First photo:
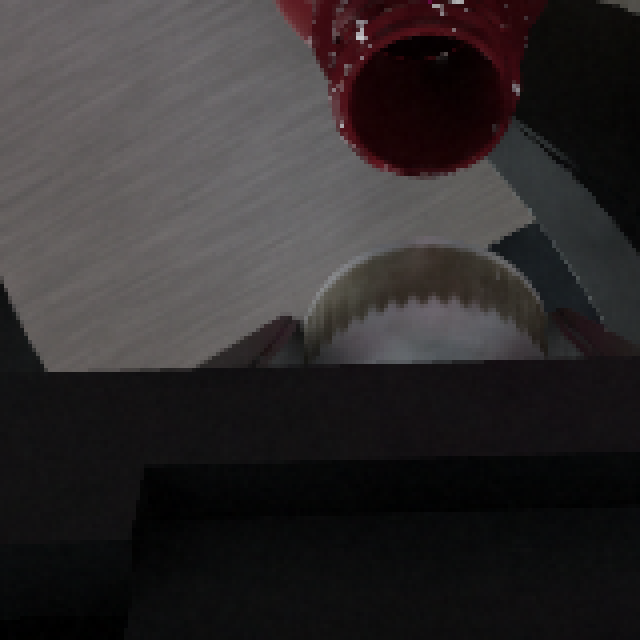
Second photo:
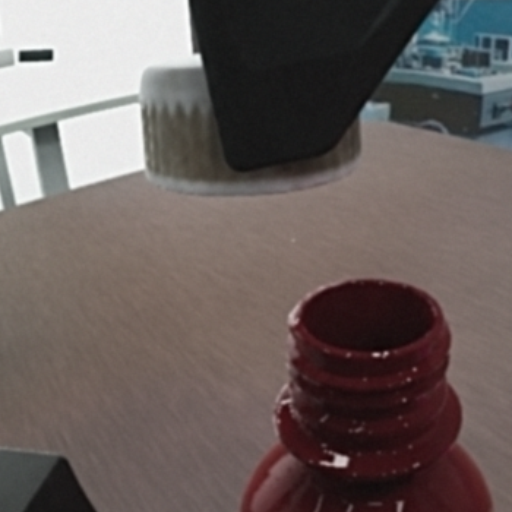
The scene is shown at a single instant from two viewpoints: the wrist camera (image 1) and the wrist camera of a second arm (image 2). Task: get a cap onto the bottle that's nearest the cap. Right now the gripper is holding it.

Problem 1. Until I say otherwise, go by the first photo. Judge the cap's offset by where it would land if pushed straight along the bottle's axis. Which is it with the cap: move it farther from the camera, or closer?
Move it closer to the camera, 15.9 mm.
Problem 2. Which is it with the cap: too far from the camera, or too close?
Too far from the camera, 15.9 mm.
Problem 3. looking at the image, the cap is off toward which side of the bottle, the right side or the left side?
the left side
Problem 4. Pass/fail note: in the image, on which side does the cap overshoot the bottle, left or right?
Left
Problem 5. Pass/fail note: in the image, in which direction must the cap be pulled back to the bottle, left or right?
Right
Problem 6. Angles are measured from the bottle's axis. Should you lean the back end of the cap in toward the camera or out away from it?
away
